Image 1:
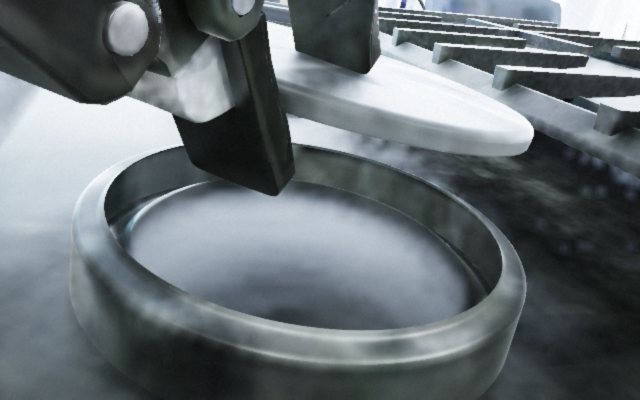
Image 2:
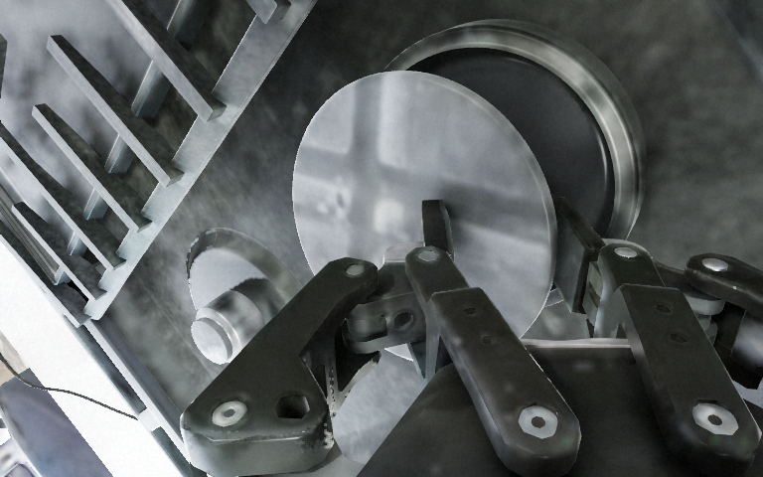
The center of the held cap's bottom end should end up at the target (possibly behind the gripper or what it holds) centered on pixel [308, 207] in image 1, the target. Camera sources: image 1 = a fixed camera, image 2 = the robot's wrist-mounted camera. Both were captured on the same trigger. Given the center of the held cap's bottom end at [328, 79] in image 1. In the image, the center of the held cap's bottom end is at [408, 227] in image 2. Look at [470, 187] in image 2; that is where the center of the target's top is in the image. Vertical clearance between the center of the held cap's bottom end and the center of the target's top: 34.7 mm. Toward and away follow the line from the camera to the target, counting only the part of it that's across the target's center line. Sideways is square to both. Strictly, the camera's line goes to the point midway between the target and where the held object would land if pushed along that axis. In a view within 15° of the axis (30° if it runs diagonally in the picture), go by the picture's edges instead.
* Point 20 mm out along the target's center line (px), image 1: [319, 141]
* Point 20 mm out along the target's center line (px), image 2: [450, 205]
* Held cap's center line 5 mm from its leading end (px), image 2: [400, 231]
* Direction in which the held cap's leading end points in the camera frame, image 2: [0.59, -0.32, 0.74]
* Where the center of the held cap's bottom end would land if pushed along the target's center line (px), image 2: [447, 195]
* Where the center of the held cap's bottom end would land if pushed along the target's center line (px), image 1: [308, 192]

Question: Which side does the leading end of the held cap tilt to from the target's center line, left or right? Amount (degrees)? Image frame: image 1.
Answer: Left, 6.2°

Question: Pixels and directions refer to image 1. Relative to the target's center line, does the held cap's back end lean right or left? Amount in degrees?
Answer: Right, 6.2°

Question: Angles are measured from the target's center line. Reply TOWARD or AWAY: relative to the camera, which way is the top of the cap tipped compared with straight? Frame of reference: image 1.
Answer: AWAY

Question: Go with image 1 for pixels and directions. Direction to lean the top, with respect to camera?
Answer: Toward the camera.

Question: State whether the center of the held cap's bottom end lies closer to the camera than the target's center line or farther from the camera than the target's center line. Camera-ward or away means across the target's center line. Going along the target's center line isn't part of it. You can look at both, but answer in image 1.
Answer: Farther

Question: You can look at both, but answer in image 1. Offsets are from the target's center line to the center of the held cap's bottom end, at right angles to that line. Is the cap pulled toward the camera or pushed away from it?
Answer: pushed
